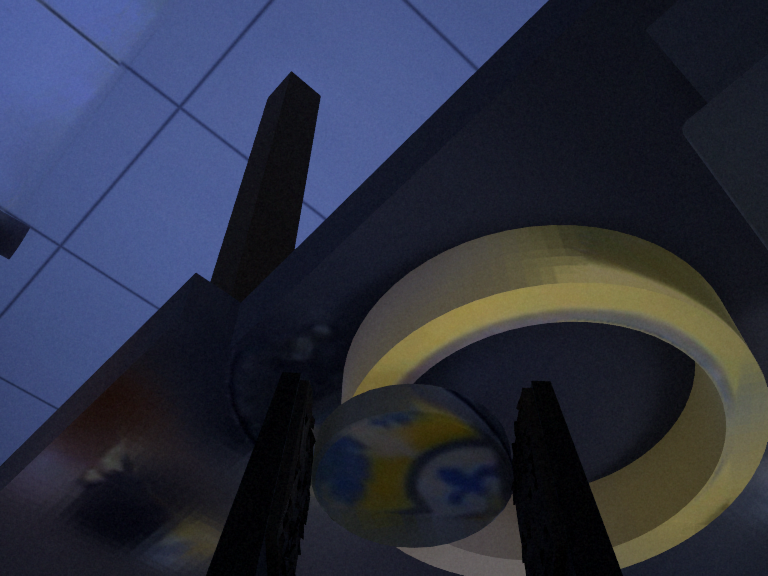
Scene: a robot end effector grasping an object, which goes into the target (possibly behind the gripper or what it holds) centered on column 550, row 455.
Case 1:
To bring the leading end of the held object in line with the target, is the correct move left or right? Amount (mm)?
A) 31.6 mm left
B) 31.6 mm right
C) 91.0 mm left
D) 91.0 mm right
B
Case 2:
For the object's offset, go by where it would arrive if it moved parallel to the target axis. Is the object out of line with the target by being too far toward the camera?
Yes
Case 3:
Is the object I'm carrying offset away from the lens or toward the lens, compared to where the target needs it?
It's offset toward the lens.
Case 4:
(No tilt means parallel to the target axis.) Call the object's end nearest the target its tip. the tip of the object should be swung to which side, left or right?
left
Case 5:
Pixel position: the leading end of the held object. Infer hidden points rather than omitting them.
[412, 449]
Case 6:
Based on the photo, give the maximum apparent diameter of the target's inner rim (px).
349
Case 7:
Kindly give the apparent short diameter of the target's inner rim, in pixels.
234
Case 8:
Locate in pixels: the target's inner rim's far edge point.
[557, 559]
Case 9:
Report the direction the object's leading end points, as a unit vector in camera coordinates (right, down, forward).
[0.03, -0.58, 0.81]
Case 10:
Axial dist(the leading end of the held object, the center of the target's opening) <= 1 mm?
no
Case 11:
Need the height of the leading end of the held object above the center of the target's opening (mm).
5.0
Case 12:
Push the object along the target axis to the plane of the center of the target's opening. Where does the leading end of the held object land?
[411, 433]
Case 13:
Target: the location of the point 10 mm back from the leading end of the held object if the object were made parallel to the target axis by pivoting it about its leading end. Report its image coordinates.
[413, 483]
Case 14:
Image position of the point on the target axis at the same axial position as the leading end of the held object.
[554, 472]
